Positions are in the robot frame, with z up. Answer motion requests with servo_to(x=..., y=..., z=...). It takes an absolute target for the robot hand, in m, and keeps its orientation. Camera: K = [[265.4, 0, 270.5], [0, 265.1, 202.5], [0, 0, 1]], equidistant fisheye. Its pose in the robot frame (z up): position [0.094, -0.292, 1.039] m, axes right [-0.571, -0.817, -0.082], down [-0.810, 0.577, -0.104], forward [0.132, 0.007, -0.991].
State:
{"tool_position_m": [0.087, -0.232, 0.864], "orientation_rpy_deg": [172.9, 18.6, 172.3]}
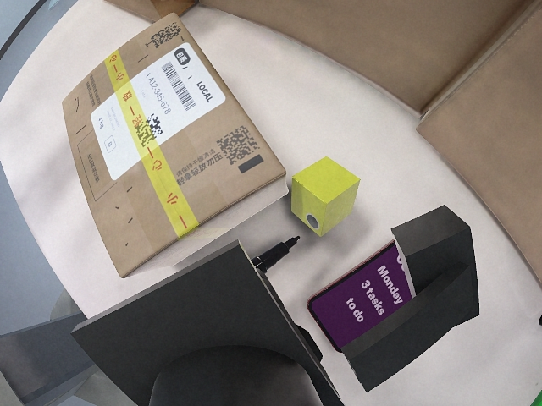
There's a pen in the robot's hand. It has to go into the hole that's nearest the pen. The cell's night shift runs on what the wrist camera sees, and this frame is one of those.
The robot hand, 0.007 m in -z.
servo_to(x=0.087, y=-0.232, z=0.857)
